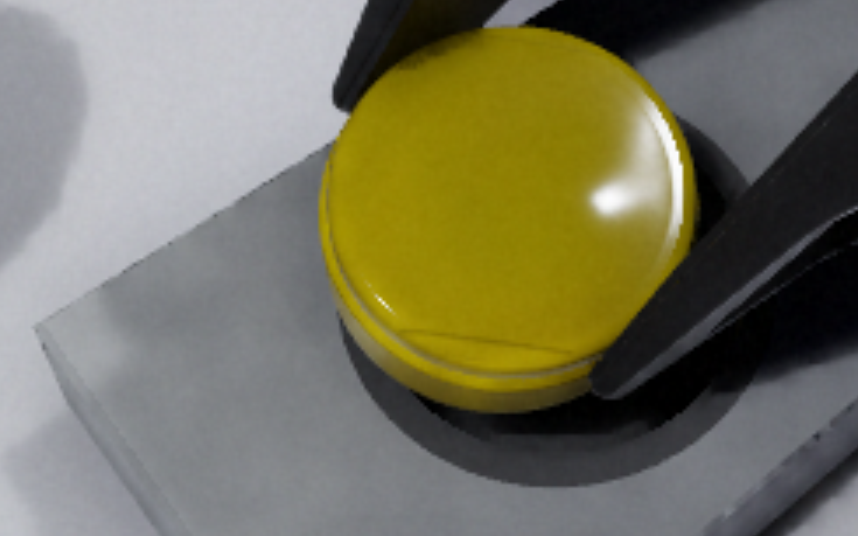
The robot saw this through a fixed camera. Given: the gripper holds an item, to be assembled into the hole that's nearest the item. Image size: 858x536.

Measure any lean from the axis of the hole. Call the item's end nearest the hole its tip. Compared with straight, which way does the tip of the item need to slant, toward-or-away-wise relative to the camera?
Toward the camera
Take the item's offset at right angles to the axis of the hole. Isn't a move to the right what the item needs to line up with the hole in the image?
Yes
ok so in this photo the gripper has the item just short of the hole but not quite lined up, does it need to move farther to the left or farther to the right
farther to the right
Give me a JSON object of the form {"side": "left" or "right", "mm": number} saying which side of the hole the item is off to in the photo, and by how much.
{"side": "left", "mm": 6}
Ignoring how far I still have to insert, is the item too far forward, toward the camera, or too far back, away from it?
It's too far back.
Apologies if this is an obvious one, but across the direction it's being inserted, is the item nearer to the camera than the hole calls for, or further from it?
further
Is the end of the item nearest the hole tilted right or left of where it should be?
left
